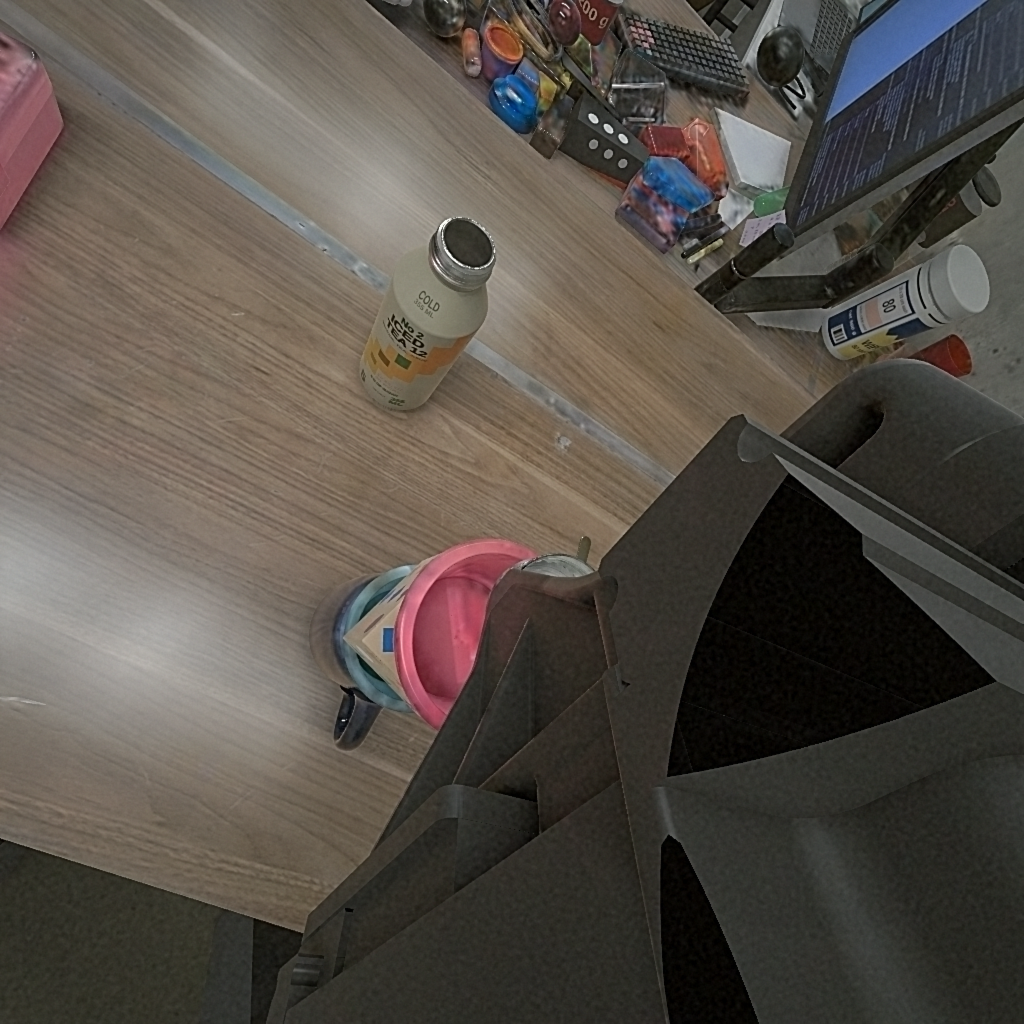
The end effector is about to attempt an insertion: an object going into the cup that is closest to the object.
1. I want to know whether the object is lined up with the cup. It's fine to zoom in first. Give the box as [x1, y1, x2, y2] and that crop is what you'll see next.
[270, 390, 650, 770]
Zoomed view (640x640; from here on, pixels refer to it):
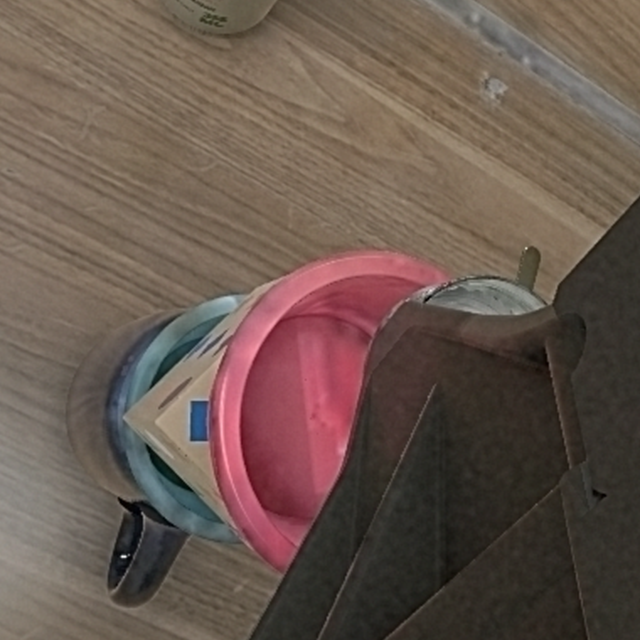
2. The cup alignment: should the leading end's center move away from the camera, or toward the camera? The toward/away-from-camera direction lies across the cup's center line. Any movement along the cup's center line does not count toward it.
Toward
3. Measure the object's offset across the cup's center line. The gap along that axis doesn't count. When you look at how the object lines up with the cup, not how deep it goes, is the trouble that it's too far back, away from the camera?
Yes
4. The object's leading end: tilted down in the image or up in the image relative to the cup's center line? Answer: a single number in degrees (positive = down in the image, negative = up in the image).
-2
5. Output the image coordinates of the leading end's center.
(451, 383)
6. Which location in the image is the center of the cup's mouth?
(382, 418)
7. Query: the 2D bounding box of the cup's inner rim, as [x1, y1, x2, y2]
[241, 275, 505, 571]
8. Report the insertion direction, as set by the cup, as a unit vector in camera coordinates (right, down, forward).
[-0.42, 0.19, 0.88]
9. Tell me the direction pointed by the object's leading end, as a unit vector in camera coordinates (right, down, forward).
[-0.41, 0.16, 0.90]
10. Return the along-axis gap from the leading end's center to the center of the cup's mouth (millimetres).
24.9 mm
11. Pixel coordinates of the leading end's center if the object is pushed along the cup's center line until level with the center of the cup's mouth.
(396, 384)
